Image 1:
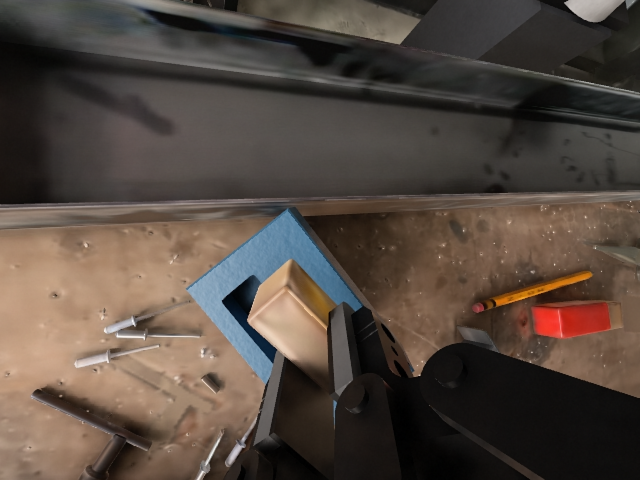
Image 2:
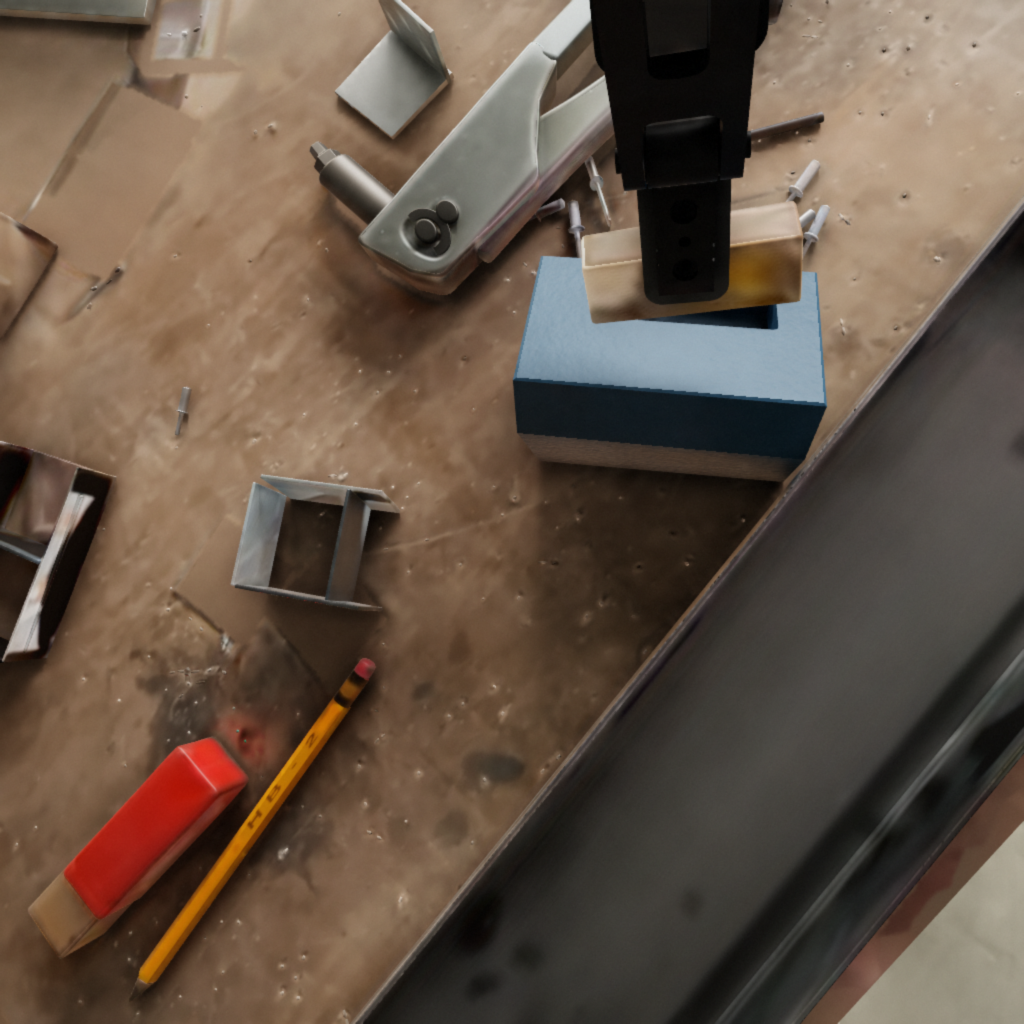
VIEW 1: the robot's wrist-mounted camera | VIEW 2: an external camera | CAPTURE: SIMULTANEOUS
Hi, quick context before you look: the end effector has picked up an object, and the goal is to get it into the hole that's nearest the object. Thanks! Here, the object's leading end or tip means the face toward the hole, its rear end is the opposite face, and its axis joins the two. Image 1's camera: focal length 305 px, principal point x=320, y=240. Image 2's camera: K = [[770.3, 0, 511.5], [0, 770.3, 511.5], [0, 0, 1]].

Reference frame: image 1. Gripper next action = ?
Tilt the object's rear end 6° left and 11° to the near side, pivoting on its leading end. Roll it 2° clockwise, as seen from its rear end. Shift the object 19 mm left and 23 mm to the far side. Then guide it straight in.
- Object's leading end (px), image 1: x=328, y=325
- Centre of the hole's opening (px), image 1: x=278, y=338
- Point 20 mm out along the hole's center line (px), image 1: x=269, y=360
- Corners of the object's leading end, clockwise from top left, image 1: x=256, y=285, x=292, y=256, x=392, y=361, x=358, y=383
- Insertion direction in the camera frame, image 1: [0.04, -0.13, 0.99]
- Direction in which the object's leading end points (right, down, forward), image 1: [-0.02, -0.34, 0.94]
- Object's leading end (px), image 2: x=690, y=297
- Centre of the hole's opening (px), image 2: x=682, y=302
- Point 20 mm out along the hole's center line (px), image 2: x=690, y=253
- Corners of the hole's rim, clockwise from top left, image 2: x=594, y=276, x=776, y=287, x=778, y=330, x=588, y=316
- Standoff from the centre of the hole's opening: 28 mm
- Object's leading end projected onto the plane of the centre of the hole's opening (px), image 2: x=678, y=366
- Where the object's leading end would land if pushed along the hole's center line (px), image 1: x=328, y=301
